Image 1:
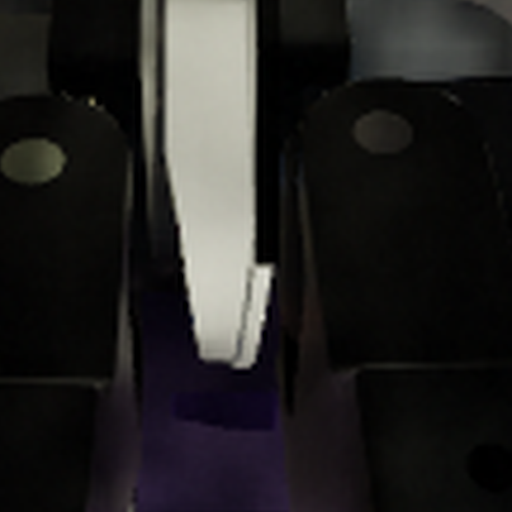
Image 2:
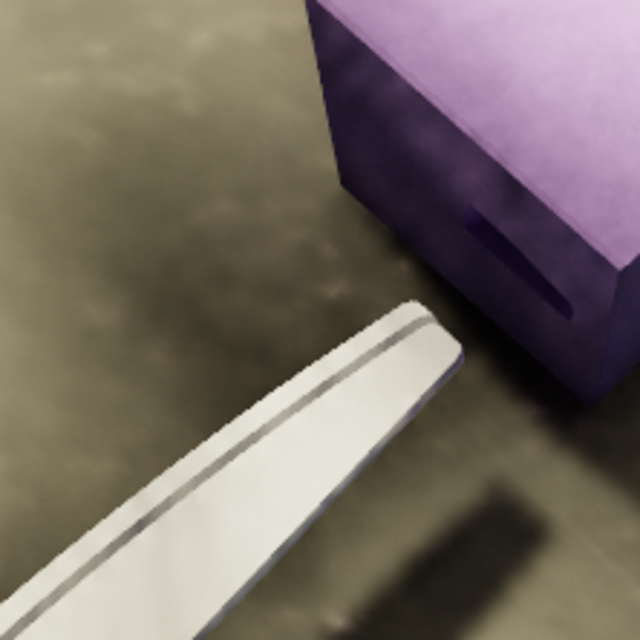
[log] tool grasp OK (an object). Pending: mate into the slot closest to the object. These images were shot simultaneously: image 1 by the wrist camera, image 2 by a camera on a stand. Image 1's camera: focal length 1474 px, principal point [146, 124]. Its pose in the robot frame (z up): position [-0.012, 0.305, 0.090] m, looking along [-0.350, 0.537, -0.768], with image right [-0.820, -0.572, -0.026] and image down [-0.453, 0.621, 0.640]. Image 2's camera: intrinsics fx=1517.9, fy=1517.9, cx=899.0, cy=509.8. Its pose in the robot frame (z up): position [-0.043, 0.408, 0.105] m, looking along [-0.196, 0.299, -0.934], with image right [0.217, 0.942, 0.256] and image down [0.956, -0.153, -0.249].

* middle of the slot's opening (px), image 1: [223, 410]
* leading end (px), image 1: [226, 357]
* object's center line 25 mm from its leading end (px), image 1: [227, 213]
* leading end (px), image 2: [439, 327]
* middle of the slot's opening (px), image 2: [518, 262]
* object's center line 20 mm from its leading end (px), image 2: [265, 477]
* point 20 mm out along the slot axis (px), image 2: [357, 410]
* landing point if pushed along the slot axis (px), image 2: [513, 259]
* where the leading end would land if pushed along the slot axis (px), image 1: [227, 408]
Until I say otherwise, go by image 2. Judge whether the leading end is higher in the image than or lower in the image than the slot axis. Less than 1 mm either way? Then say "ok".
ok
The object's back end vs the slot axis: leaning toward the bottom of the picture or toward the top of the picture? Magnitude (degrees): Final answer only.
2 degrees up
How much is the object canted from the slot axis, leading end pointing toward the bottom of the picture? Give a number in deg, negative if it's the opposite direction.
2
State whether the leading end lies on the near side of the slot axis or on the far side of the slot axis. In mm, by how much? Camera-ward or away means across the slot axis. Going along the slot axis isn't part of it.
0.5 mm to the far side
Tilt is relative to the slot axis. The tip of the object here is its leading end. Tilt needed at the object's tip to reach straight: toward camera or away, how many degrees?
Toward, 3°
